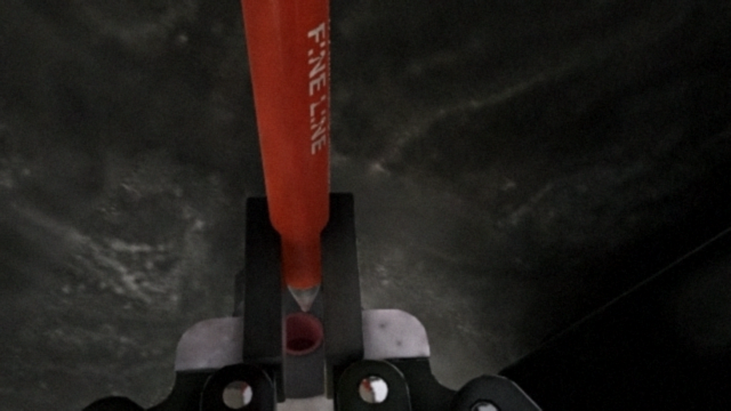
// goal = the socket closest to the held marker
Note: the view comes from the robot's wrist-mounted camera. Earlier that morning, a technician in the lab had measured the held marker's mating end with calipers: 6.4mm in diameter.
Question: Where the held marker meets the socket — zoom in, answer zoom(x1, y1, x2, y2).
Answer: zoom(210, 180, 420, 390)
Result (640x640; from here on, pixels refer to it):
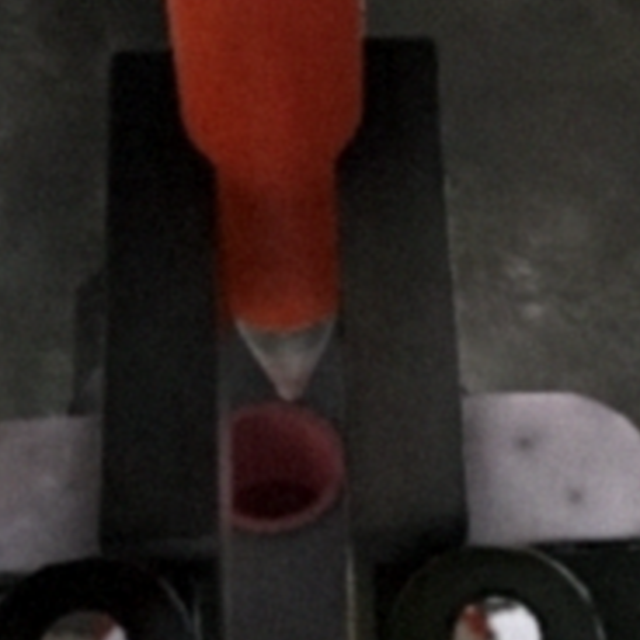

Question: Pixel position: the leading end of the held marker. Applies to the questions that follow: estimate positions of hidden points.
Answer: [291, 394]

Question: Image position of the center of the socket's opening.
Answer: [270, 464]

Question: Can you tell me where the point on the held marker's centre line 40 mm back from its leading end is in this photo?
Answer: [273, 133]

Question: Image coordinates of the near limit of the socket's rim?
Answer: [273, 519]

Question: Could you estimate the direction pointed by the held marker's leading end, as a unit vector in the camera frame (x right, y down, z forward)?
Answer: [-0.04, 0.57, 0.82]

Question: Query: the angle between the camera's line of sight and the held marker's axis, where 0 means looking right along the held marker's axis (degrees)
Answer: 26°

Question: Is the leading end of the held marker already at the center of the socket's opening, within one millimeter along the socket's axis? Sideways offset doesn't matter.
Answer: No

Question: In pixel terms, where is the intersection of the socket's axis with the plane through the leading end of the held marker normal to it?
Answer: [266, 396]

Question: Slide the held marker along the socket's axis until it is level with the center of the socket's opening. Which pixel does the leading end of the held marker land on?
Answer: [294, 462]

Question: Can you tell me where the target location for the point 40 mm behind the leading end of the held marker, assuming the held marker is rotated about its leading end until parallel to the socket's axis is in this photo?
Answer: [276, 66]

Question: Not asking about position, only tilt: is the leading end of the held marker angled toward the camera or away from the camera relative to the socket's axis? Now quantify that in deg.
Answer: Away, 8°

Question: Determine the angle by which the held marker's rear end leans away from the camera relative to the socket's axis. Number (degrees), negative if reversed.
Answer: -8

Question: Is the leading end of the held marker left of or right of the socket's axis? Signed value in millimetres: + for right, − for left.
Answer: 2.1

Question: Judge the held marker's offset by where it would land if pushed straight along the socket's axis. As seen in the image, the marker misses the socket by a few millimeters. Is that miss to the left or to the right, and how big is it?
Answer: To the right, 2.1 mm

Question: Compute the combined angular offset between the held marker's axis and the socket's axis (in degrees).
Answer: 8°
